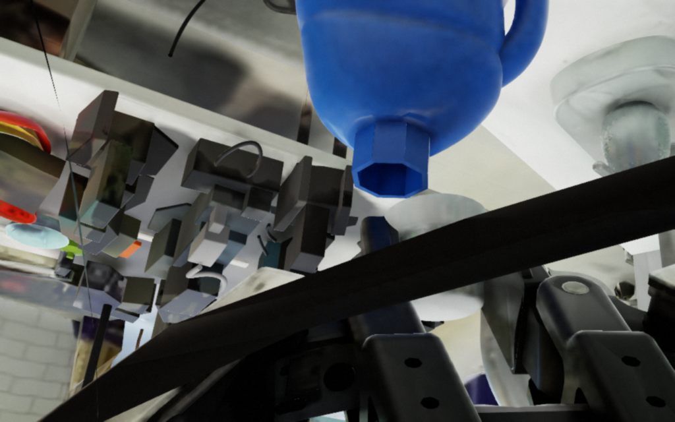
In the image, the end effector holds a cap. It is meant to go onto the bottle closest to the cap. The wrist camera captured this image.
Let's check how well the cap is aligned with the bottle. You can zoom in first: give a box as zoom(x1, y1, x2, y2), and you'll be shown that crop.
zoom(290, 90, 570, 370)
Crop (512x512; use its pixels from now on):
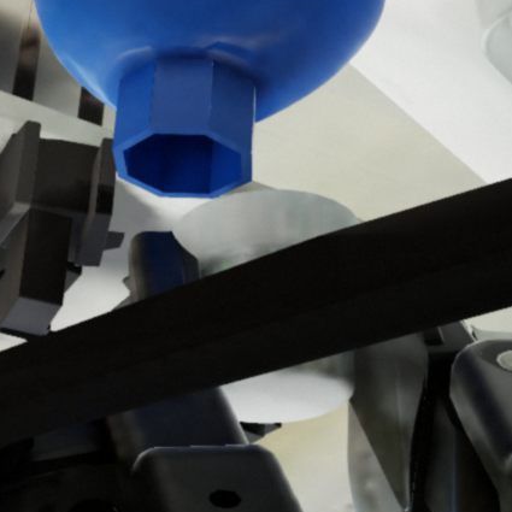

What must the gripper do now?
Swing the cap's back end 6° to the left, pivoting on its leading end. Shift the cap 11 mm to the left and 2 mm nearer to the camera. Then guide it straight on.

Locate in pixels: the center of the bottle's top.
[183, 165]

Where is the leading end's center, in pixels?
[264, 232]

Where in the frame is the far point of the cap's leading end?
[259, 273]

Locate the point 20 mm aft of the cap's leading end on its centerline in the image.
[277, 373]

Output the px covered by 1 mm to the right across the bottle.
7.4

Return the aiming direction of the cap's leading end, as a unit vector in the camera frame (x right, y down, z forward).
[-0.01, -0.88, 0.47]

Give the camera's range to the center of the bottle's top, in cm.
17.2 cm

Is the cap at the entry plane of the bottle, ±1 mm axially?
No

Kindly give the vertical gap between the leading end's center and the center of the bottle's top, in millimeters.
9 mm

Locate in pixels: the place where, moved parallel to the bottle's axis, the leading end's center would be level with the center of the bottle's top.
[267, 175]

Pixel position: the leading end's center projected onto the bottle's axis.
[178, 221]
